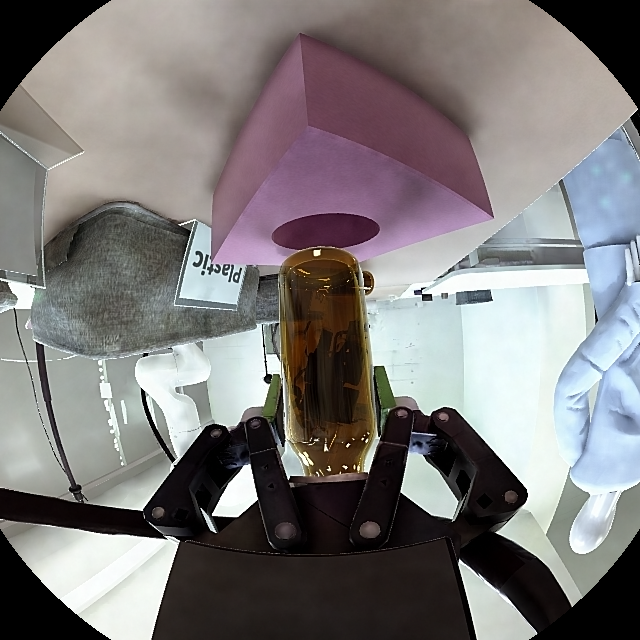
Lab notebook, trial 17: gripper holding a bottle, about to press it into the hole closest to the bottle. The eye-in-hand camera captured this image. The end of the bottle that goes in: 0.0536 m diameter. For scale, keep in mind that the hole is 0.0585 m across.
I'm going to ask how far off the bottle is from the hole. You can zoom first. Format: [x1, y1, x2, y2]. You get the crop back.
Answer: [180, 180, 560, 560]
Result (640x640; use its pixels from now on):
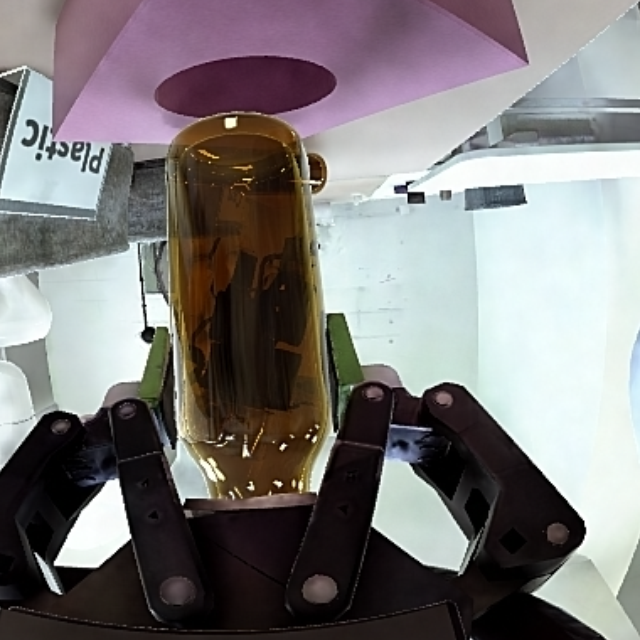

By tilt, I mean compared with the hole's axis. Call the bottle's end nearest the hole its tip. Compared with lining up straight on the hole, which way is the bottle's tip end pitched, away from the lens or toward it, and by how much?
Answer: Away from the lens, 15°

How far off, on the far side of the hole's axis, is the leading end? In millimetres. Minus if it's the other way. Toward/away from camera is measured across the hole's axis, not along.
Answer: +30.6

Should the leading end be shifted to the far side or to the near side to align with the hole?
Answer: Near side

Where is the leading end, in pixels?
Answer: (235, 142)

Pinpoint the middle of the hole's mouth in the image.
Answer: (245, 93)

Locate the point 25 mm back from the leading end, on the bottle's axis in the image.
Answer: (239, 203)

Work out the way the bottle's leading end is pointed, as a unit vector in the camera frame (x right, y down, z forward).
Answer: [-0.07, -0.96, 0.28]

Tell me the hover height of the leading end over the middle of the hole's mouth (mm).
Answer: 9.2

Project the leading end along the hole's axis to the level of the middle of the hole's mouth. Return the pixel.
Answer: (233, 120)

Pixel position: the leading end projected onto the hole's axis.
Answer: (248, 120)
